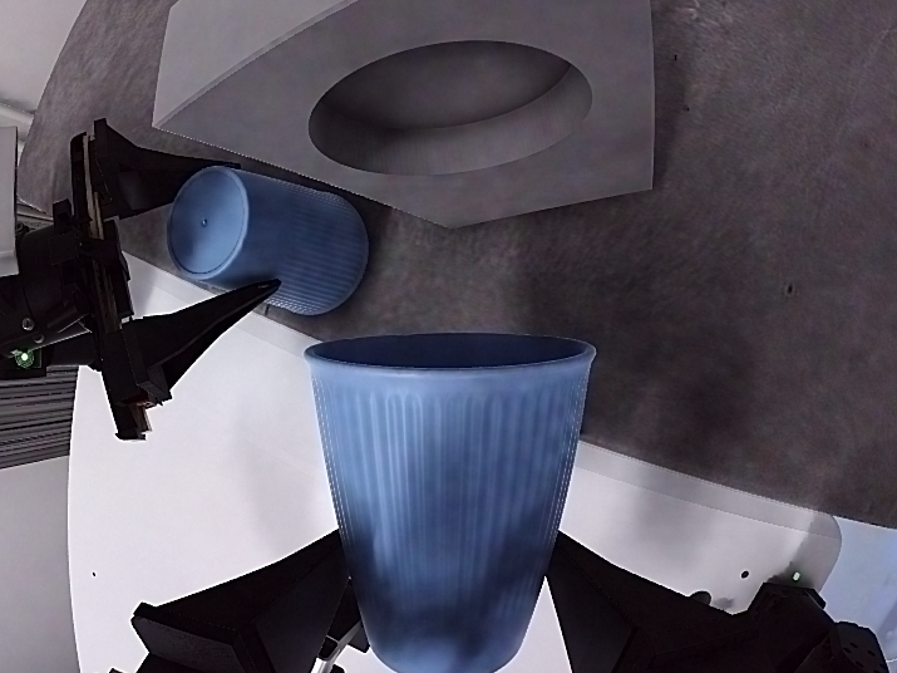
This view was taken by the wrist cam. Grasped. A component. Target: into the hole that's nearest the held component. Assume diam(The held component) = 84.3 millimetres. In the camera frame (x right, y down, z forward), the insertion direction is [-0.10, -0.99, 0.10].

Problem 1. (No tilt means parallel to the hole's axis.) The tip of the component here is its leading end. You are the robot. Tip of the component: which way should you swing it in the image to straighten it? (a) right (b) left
b

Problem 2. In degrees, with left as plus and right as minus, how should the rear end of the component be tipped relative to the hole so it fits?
-5.7°

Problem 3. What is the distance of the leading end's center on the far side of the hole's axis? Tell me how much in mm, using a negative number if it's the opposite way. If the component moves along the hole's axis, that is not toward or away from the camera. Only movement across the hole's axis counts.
6

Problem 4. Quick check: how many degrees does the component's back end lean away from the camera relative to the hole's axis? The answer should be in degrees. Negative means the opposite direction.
4.9

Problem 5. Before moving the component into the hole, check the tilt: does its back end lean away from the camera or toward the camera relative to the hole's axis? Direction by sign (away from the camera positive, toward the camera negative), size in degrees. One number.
4.9

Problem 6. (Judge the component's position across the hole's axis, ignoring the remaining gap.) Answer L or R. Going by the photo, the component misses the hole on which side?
L

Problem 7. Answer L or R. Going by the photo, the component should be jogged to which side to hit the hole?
R
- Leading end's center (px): (449, 344)
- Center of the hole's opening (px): (452, 125)
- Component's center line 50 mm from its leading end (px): (449, 500)
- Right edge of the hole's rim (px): (588, 113)
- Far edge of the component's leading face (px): (452, 332)
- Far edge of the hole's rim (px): (455, 172)
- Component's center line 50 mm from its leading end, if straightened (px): (465, 505)
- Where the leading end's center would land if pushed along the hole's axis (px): (425, 136)
